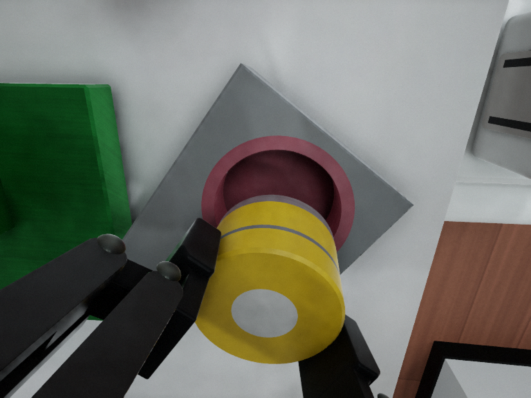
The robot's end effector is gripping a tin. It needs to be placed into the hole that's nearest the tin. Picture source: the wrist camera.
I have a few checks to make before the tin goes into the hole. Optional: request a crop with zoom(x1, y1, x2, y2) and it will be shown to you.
zoom(180, 120, 430, 370)
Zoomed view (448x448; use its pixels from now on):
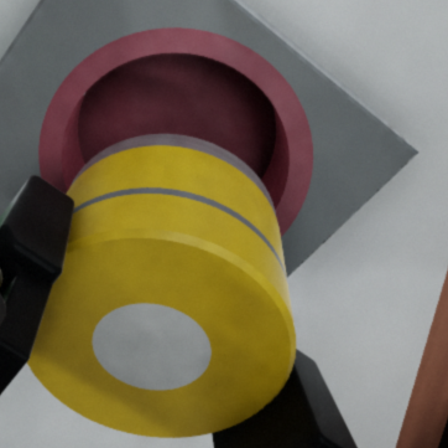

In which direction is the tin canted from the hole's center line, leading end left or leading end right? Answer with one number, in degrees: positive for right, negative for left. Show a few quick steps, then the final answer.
Leading end at [168, 228]
20 mm back along its center line: [156, 310]
If it were straight, that would be at [163, 298]
The difference has a component of 6.2 px left
At about 6.95 px/mm, that's 6.2 / 6.95 = 0.9 mm
Its back end leans asin(0.9 / 20) = 3° that way, so its leading end points right
Final answer: 3

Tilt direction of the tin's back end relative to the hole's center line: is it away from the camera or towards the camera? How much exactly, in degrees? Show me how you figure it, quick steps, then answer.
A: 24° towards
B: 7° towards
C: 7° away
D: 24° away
Leading end at [168, 228]
20 mm back along its center line: [156, 310]
If it were straight, that would be at [163, 298]
The difference has a component of 13.0 px away from the camera
At about 5.77 px/mm, that's 13.0 / 5.77 = 2.3 mm
Its back end leans asin(2.3 / 20) = 7° that way, so its leading end points towards the camera
Final answer: C

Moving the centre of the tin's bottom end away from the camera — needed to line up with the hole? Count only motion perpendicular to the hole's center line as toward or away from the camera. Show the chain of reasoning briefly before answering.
Leading end at [168, 228], hole at [173, 165]
Gap along the axis ≈ 7.6 mm
Pushed straight in, it lands at [170, 208]
Its miss has a component of 42.7 px away from the camera
Scale that way ≈ 4.85 px/mm
Offset = 42.7 / 4.85 = 8.8 mm
Final answer: no
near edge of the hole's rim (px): [181, 52]
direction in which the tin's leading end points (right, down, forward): [0.11, -0.45, 0.88]
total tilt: 7°
